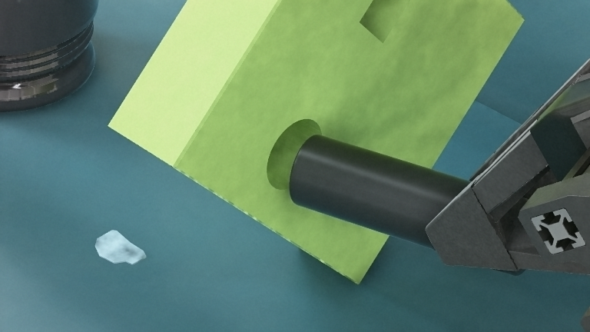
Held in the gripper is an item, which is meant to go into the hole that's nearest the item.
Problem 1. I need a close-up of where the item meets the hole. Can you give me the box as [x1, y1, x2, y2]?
[190, 50, 470, 330]
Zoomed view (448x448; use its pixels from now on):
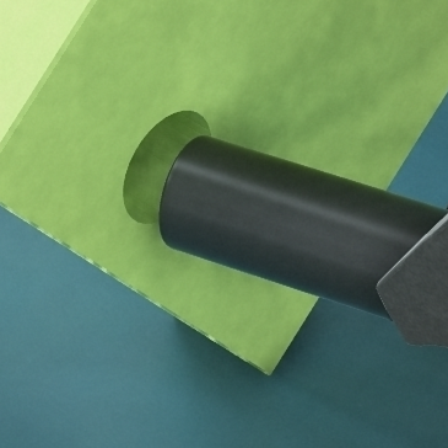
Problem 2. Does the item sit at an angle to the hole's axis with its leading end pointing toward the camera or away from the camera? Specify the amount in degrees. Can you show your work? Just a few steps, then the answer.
If it were straight, the item would be seen about 56° from end-on
It's seen about 66° from end-on
Its rear end leans 66 - 56 = 10° away from the camera, so its leading end points toward the camera
Answer: toward, 10 degrees
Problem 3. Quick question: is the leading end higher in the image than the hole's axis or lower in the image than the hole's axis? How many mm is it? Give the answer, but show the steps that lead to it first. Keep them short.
Leading end at [185, 190], hole at [167, 167]
Gap along the axis ≈ 5.3 mm
Pushed straight in, it lands at [165, 178]
Its miss has a component of 10.7 px down in the image
Scale that way ≈ 5.38 px/mm
Offset = 10.7 / 5.38 = 2.0 mm
Answer: lower, 2.0 mm
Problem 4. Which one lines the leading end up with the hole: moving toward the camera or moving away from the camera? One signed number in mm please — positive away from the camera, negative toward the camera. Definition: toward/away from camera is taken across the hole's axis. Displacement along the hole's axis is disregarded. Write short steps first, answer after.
Leading end at [185, 190], hole at [167, 167]
Gap along the axis ≈ 5.3 mm
Pushed straight in, it lands at [165, 178]
Its miss has a component of 4.4 px away from the camera
Scale that way ≈ 3.07 px/mm
Offset = 4.4 / 3.07 = 1.4 mm
Answer: -1.4
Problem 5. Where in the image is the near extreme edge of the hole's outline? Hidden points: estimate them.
[136, 148]
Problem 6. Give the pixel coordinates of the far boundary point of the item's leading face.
[206, 205]
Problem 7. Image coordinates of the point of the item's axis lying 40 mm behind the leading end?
[378, 252]
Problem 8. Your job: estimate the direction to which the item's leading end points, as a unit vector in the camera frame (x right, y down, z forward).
[-0.87, -0.28, 0.41]
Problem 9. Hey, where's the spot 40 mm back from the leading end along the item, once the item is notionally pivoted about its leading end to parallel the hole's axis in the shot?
[345, 285]
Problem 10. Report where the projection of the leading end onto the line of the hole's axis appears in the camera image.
[187, 179]
